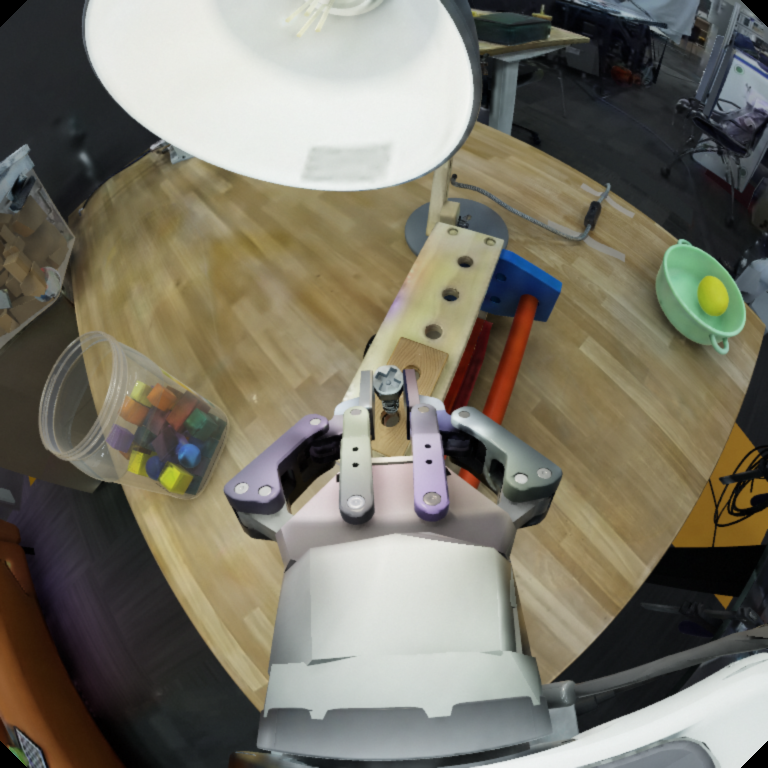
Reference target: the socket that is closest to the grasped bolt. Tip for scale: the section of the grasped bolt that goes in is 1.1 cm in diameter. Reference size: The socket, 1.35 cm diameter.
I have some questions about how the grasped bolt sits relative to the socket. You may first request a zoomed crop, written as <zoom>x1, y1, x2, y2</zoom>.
<zoom>340, 370, 440, 470</zoom>
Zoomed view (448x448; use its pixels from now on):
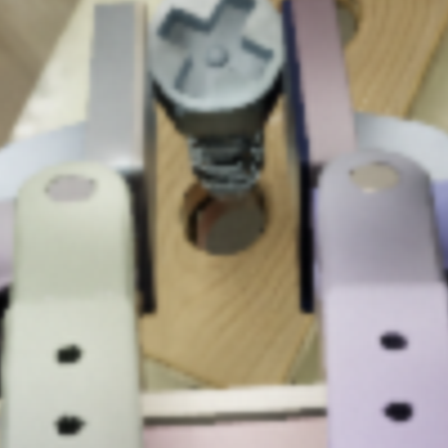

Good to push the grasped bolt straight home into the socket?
Not yet. Tilt the grasped bolt's back end 4° left, pivoting on its leading end. Move the grasped bolt 2.9 mm left and 4.4 mm towards the camera. Then slide it straight in.
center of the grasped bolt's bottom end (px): (229, 176)
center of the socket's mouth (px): (222, 214)
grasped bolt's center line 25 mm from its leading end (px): (223, 118)
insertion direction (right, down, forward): [0.12, 0.38, 0.92]
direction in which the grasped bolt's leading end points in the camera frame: [0.06, 0.40, 0.92]
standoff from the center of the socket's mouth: 3.1 mm
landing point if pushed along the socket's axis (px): (231, 182)
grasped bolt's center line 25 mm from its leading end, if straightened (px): (212, 120)
